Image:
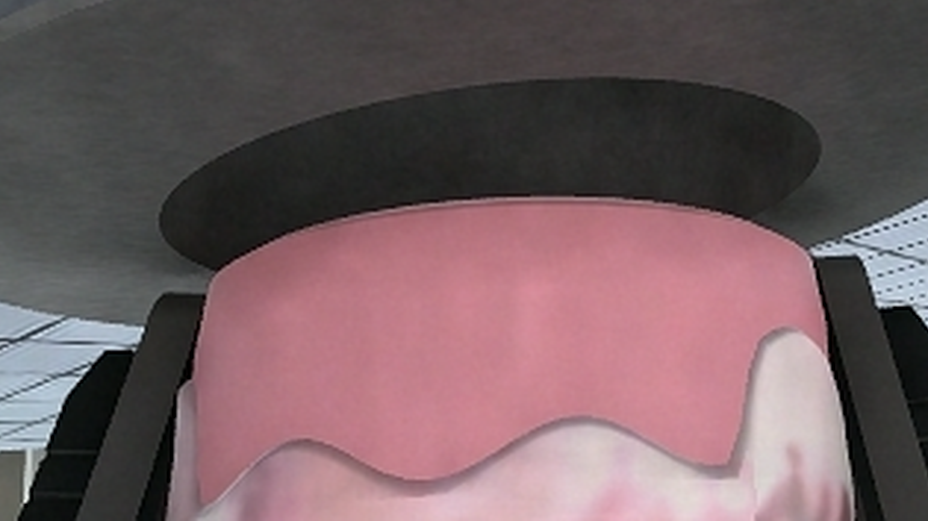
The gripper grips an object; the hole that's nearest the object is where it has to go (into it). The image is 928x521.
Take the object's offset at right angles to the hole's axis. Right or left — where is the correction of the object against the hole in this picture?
Left
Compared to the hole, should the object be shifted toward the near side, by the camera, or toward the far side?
Toward the near side, 5.0 mm.
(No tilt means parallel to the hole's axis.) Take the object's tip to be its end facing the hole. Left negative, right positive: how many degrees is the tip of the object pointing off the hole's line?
5°
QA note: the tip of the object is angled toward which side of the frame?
Right
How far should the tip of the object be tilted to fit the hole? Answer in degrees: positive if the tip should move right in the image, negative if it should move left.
-5°
